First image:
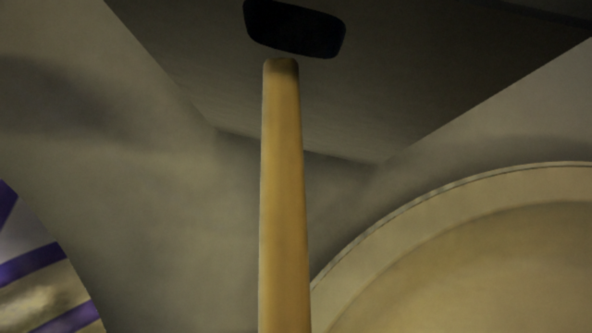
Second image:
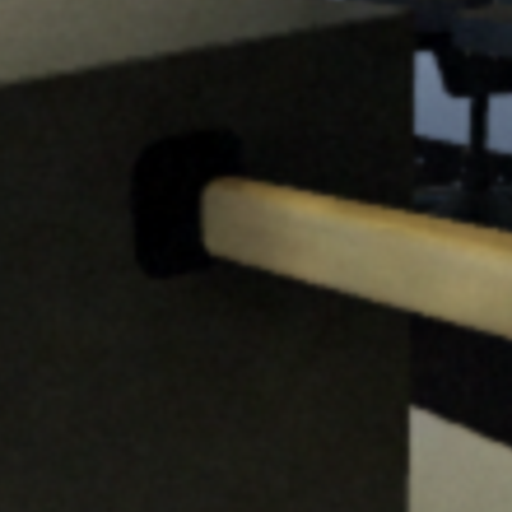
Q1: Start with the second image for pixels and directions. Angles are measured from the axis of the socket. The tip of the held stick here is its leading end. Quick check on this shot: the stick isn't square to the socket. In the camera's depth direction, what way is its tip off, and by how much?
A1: Toward the camera, 12.1°
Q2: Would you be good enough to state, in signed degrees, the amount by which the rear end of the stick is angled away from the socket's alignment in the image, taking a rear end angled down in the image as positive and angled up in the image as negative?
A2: -7.2°
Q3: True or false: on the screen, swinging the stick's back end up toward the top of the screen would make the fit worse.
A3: True
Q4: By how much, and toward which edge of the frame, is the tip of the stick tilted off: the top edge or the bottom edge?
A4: 7.2° toward the bottom edge
